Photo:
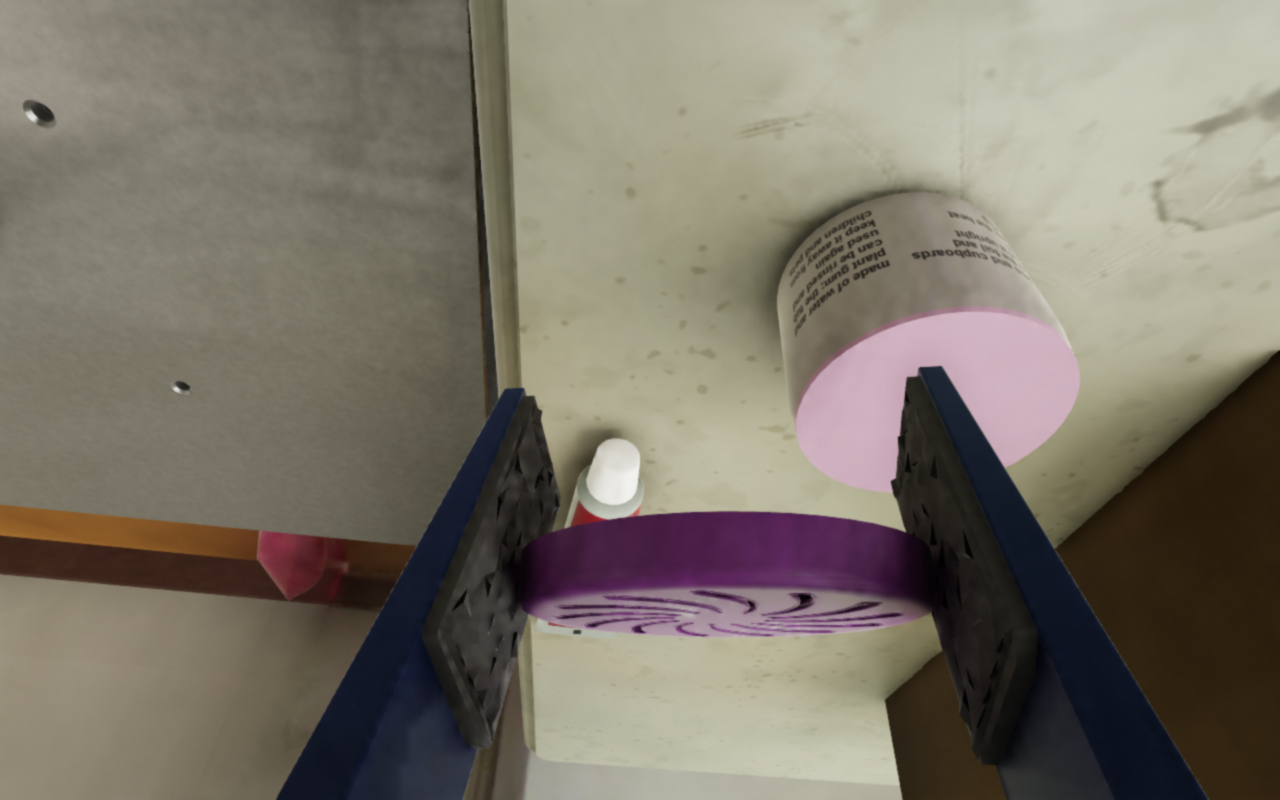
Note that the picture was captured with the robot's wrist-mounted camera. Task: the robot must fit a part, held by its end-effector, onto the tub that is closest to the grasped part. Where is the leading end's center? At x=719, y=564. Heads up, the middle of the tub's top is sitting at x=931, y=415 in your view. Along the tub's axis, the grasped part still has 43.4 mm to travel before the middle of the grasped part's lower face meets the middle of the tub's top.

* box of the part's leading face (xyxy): [522, 511, 928, 594]
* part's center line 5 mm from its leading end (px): x=720, y=596
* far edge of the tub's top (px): x=934, y=490
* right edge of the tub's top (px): x=1080, y=388
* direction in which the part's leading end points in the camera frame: [0.02, -0.91, 0.42]
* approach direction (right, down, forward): [0.03, -0.73, 0.68]
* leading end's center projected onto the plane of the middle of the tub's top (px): x=709, y=372
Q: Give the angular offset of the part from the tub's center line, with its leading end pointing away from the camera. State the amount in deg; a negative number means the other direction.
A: -18
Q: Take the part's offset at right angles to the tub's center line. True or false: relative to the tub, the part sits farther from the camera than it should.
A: False
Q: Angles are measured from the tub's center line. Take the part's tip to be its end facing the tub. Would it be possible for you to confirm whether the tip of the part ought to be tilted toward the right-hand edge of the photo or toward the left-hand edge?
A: It ought to be tilted toward the left-hand edge.
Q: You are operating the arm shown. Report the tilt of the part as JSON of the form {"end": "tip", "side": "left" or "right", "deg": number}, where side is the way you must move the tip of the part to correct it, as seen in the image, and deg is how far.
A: {"end": "tip", "side": "left", "deg": 5}
